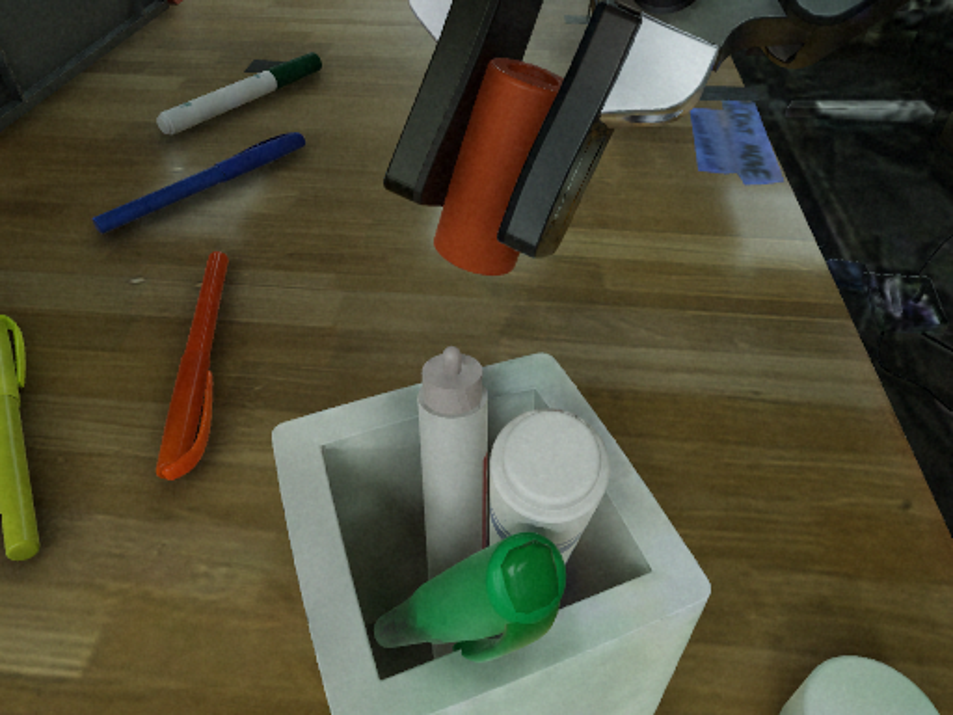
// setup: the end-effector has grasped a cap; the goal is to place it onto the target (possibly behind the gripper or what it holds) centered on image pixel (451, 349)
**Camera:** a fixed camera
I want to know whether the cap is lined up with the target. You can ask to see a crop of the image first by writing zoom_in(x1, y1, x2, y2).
zoom_in(290, 110, 650, 470)
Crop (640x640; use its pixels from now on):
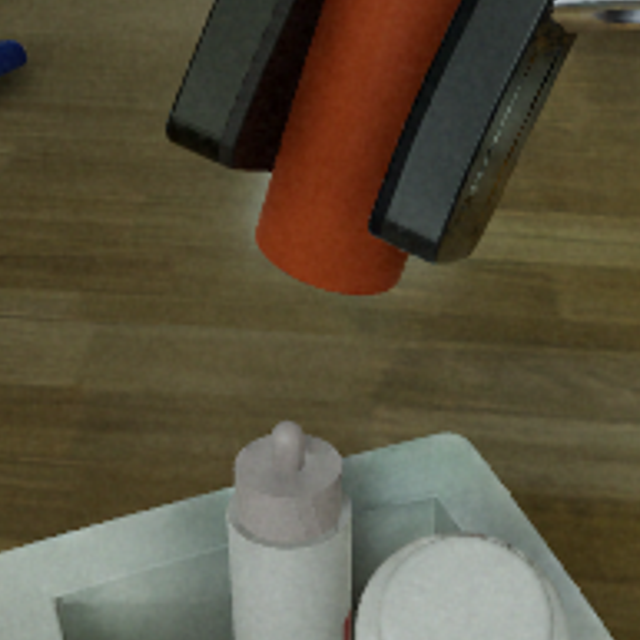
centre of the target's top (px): [287, 426]
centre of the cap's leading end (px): [328, 254]
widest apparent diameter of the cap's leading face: 153 px
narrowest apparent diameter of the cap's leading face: 69 px
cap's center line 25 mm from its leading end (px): [405, 22]
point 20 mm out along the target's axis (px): [282, 276]
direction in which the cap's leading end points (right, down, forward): [-0.29, 0.77, 0.57]
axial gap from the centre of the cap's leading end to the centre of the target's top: 16.8 mm
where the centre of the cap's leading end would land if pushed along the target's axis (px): [328, 377]
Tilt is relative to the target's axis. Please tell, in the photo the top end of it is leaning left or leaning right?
right
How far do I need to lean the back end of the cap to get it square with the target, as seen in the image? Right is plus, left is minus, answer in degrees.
-17°
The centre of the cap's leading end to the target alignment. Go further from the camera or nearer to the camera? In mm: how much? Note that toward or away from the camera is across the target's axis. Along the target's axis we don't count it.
nearer, 8.1 mm
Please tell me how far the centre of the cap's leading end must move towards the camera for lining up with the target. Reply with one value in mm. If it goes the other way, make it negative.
8.1
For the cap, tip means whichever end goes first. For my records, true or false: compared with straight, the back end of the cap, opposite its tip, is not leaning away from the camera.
False
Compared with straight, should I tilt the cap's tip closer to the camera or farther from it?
Farther from the camera.
